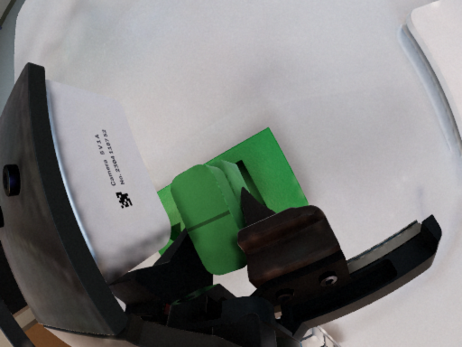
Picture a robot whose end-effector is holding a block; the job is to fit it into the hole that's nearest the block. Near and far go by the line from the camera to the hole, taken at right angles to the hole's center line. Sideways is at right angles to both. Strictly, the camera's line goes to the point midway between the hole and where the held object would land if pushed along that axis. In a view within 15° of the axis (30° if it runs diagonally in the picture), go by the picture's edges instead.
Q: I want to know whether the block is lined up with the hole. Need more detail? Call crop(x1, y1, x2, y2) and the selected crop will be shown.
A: crop(150, 130, 320, 300)
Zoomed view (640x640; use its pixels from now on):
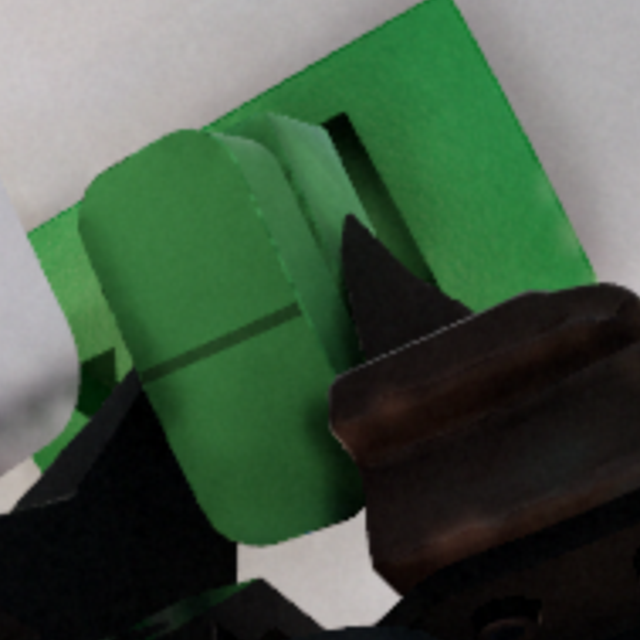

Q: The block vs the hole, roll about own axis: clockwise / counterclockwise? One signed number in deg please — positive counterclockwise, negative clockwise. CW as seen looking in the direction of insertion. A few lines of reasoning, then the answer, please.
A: Across its leading end, its midline runs from (261, 160) to (386, 430)
Matched to the hole, that would run from (258, 161) to (389, 429)
So it's rolled about 1° clockwise
Answer: -1

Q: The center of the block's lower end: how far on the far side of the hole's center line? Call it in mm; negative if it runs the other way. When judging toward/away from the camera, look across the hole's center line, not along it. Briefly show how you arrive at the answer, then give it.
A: Leading end at (323, 295), hole at (350, 266)
Gap along the axis ≈ 18.0 mm
Pushed straight in, it lands at (337, 272)
Its miss has a component of 11.3 px to the far side
Scale that way ≈ 4.2 px/mm
Offset = 11.3 / 4.2 = 2.7 mm
Answer: 2.7

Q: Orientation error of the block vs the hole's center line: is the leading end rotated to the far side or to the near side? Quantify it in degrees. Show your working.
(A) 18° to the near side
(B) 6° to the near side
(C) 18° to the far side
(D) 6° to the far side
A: Leading end at (323, 295)
50 mm back along its center line: (235, 337)
If it were straight, that would be at (261, 394)
The difference has a component of 32.2 px to the near side
At about 6.0 px/mm, that's 32.2 / 6.0 = 5.4 mm
Its rear end leans asin(5.4 / 50) = 6° that way, so its leading end points to the far side
Answer: D

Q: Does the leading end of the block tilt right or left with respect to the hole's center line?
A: Right

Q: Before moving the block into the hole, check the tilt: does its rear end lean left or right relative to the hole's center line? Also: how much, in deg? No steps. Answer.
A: Left, 9°
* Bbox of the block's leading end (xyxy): [200, 127, 454, 455]
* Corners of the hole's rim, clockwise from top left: (224, 177), (344, 110), (475, 354), (355, 408)
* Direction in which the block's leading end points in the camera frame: [0.28, 0.04, 0.96]
